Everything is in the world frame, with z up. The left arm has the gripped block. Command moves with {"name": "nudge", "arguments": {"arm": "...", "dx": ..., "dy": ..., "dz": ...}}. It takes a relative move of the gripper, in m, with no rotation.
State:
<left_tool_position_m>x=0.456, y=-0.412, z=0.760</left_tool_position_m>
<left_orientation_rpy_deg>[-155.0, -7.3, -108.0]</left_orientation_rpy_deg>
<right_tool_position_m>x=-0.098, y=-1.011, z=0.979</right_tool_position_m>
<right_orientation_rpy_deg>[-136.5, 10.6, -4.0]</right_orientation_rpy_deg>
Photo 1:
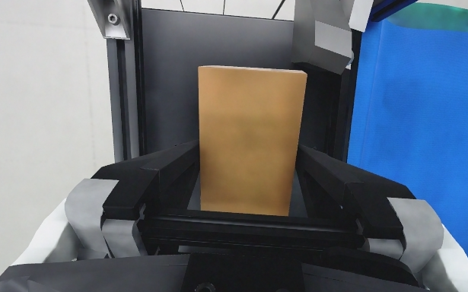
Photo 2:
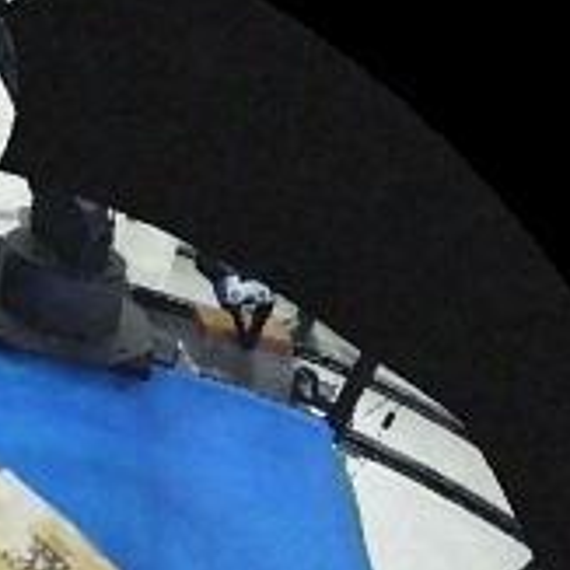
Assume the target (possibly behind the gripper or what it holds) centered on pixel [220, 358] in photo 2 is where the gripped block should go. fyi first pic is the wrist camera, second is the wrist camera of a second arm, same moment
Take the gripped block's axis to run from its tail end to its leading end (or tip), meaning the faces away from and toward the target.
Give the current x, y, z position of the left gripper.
x=0.456, y=-0.412, z=0.760
